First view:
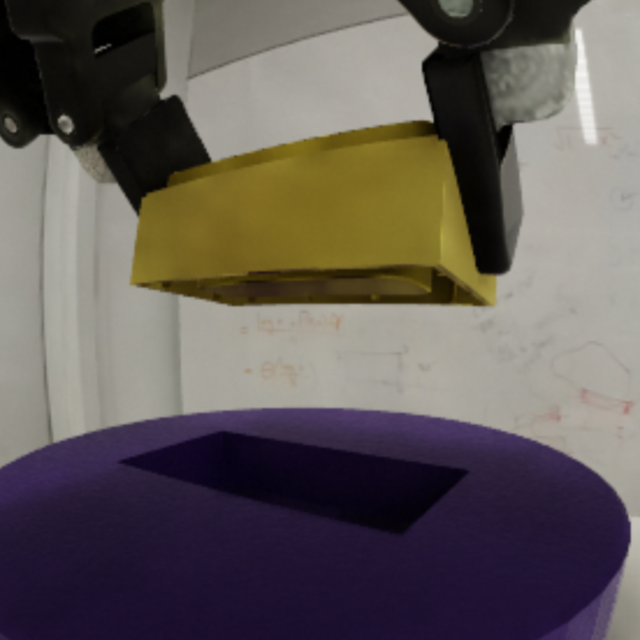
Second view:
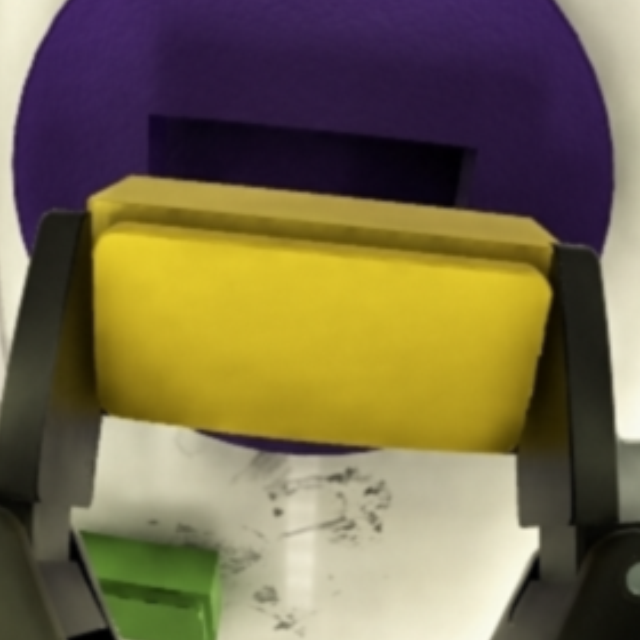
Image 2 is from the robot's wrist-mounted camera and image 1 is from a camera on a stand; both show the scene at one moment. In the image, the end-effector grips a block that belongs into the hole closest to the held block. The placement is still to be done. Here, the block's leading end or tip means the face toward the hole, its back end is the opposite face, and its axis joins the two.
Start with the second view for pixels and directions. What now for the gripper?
Tilt the block's back end 9 degrees away from the viewer, pivoting on its leading end. Shift the block 5 mm to the left. Then push it straight in.
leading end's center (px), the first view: [303, 290]
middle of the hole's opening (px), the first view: [283, 467]
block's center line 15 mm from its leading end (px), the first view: [311, 213]
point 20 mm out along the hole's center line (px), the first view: [282, 368]
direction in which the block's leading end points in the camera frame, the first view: [-0.08, 0.99, 0.08]
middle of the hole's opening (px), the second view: [304, 211]
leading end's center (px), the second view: [320, 293]
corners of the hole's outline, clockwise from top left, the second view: [148, 114], [478, 148], [450, 300], [148, 270]
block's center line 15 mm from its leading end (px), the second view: [317, 327]
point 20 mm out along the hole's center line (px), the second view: [295, 250]
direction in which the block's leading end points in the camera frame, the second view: [-0.07, -0.26, 0.96]
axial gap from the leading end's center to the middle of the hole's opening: 35 mm
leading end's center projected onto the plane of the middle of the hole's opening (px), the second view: [329, 214]
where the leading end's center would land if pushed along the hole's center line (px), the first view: [304, 472]
